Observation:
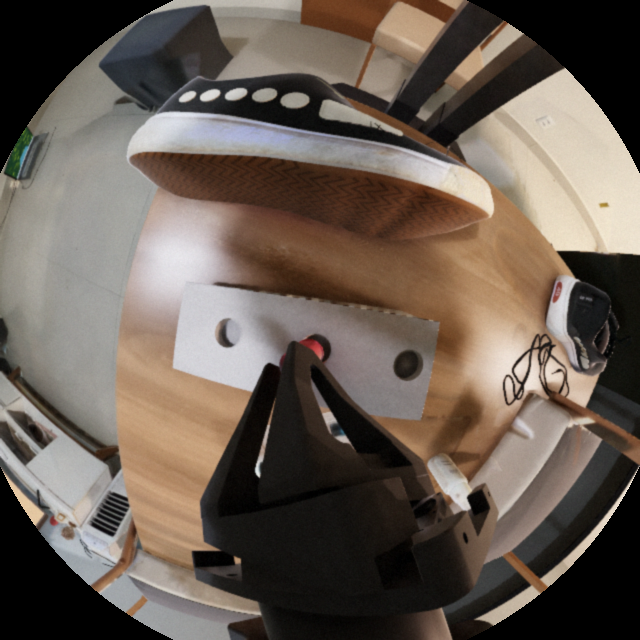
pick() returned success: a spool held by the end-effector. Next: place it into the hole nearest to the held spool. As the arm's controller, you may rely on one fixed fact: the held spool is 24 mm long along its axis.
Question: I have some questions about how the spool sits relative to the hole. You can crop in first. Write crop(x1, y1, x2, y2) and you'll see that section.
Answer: crop(260, 310, 360, 410)
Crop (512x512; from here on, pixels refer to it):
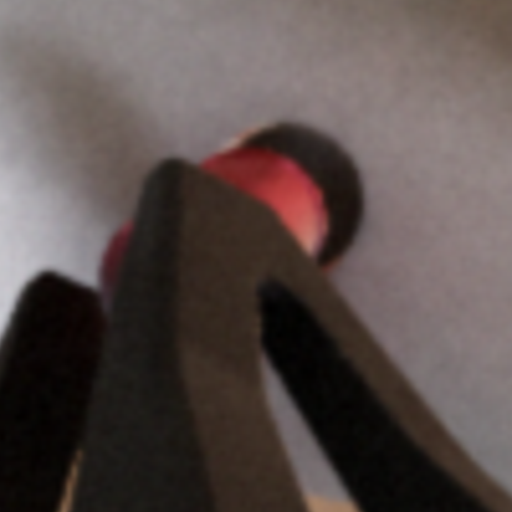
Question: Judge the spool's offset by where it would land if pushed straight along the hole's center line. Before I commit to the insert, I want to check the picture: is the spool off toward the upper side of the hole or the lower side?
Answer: It's off toward the lower side in the picture.
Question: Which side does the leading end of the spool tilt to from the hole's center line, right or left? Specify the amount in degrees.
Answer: Unclear from this view: somewhere between 20° left and 46° right. I'd look again from closer, or from another side.
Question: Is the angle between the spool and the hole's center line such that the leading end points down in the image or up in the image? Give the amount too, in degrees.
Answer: Unclear from this view: probably between 23° up and 43° down. I'd look again from closer, or from another side.
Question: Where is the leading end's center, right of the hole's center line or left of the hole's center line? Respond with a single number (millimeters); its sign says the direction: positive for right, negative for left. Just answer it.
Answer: -2.7
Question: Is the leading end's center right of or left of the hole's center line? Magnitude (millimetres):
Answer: 2.7 mm left
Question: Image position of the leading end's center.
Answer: (253, 218)
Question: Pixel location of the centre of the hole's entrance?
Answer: (280, 204)
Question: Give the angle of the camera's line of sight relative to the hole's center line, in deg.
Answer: 7
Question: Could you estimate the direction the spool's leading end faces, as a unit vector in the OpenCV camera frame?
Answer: [0.27, -0.20, 0.94]
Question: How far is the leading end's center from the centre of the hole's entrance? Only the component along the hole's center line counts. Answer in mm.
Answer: Can't tell exactly from nearly end-on: about 0 to 12 mm. A look from the side would help.
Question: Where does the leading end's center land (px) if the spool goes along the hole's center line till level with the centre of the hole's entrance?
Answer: (258, 215)
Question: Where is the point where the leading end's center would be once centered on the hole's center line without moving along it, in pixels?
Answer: (276, 206)
